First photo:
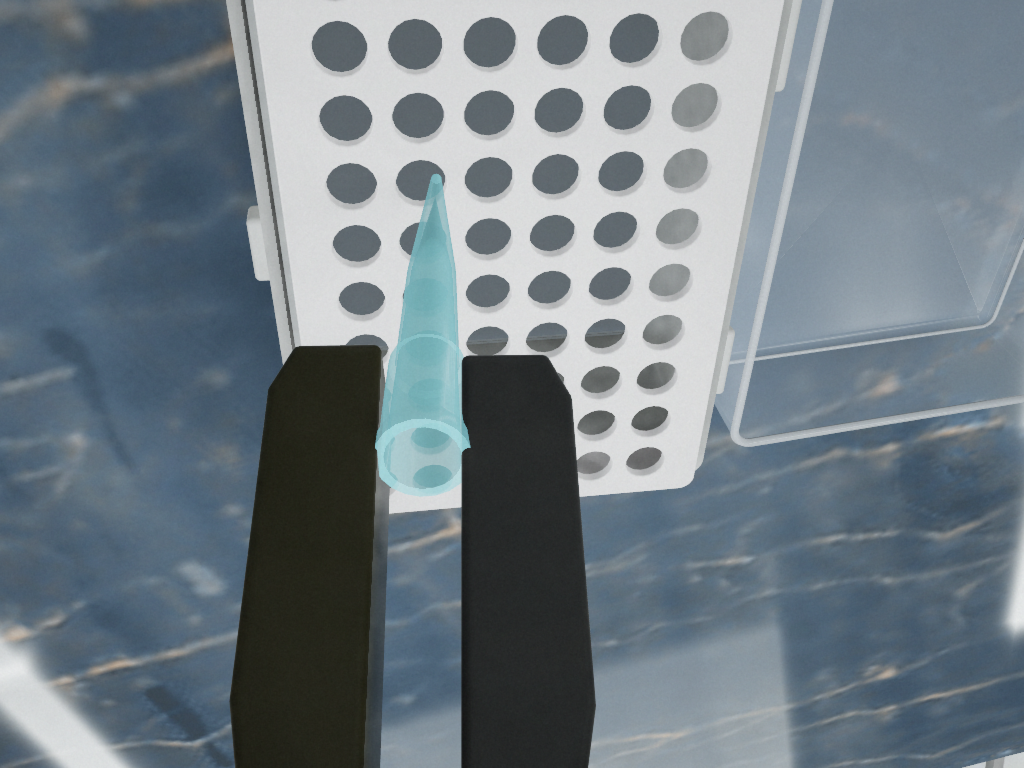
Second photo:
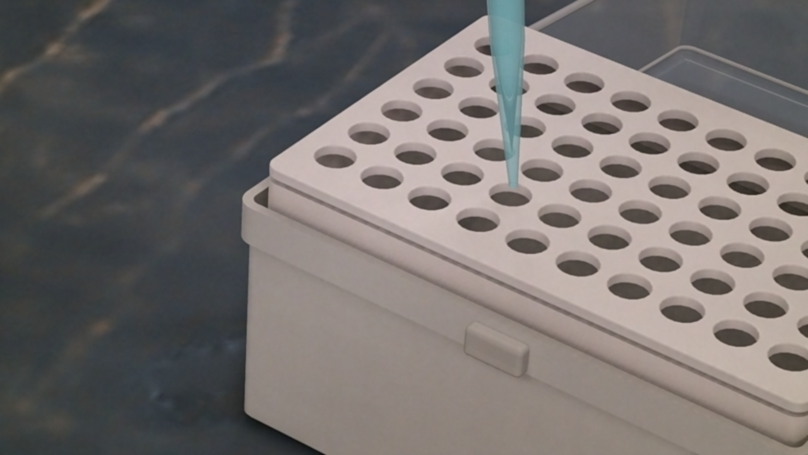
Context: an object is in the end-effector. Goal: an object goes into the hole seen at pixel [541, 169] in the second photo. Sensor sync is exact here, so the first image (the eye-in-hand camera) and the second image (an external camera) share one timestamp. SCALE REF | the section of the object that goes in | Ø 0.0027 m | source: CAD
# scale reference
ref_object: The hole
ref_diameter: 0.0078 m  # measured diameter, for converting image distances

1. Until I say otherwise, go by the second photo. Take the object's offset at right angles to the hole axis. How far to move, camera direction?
7 mm away from the camera.
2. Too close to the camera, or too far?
Too close.
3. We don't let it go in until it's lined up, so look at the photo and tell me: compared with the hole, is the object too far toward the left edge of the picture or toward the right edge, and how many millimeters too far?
Toward the left edge, 5 mm
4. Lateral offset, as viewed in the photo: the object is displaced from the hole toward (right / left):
Left
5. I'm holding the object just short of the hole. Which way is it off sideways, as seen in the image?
Left.
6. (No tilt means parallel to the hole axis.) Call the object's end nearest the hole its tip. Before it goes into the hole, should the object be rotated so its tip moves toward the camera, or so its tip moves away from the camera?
It should be rotated so its tip moves toward the camera.
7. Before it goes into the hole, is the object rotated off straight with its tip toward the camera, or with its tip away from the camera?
It's rotated with its tip away from the camera.
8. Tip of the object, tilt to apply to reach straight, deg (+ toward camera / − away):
3°
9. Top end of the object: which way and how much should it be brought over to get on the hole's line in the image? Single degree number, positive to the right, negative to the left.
7°
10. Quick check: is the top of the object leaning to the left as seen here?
Yes.
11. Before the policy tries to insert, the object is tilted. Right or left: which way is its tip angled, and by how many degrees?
Right, 7 degrees
